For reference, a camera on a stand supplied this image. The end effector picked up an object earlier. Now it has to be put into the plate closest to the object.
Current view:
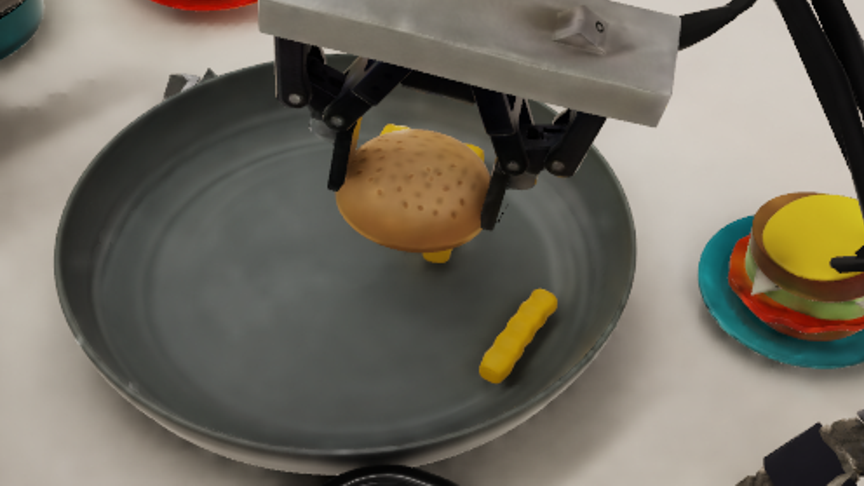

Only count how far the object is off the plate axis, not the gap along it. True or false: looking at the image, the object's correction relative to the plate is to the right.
False

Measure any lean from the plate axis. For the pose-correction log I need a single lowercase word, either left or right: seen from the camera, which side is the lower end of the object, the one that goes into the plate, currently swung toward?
left

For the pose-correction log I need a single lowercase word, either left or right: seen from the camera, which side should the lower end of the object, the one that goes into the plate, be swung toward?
right

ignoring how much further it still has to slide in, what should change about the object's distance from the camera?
make it closer

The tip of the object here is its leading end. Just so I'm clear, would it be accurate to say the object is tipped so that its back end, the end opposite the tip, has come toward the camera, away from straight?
Yes

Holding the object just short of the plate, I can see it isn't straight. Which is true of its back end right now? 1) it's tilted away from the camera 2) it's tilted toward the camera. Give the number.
2
